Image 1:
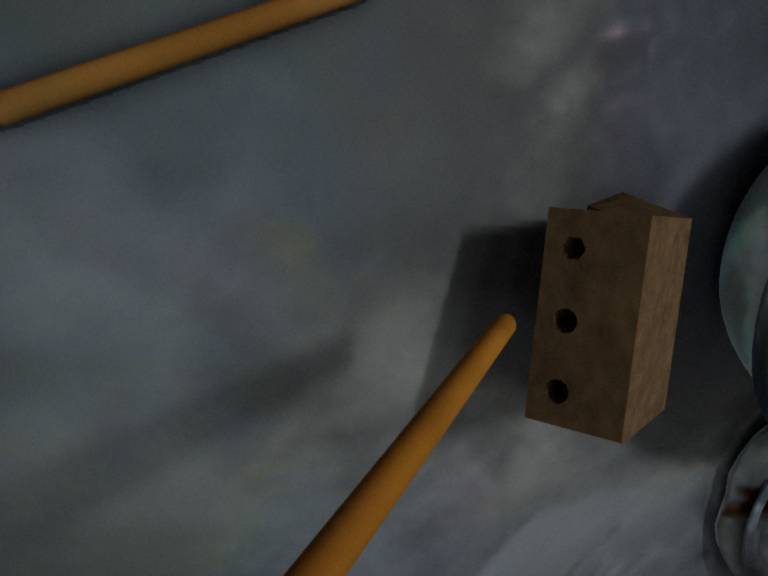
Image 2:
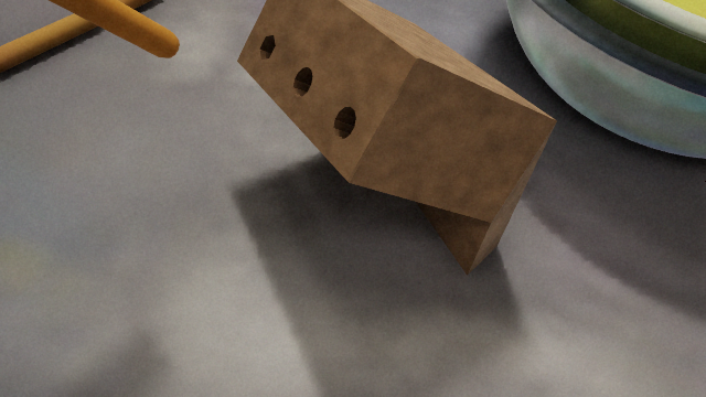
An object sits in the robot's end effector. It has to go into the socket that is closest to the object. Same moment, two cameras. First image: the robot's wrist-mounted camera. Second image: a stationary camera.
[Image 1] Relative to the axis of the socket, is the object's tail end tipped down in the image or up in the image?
down
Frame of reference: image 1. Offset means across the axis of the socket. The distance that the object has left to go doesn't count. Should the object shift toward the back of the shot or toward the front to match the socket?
Toward the front
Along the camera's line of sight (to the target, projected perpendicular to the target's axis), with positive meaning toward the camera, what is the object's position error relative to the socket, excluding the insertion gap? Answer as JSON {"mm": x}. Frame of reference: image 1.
{"mm": -2.5}
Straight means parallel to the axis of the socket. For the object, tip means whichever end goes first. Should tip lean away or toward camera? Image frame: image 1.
toward
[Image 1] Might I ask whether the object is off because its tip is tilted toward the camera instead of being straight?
No
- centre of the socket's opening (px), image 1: x=564, y=321
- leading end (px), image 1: x=506, y=322
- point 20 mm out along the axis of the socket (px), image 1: x=539, y=328
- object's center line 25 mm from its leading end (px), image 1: x=479, y=358
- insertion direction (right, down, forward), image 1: [0.58, -0.06, 0.81]
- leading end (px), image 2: x=171, y=47
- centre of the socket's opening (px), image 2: x=302, y=82
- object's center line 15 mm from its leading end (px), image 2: x=121, y=20
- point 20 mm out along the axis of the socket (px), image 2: x=236, y=57
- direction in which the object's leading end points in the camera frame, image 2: [0.51, 0.23, 0.83]
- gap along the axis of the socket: 34.8 mm
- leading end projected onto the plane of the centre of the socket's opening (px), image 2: x=291, y=91
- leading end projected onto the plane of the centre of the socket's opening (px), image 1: x=553, y=310
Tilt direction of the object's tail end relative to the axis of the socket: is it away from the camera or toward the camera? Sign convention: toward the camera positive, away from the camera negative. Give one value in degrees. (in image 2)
15.4
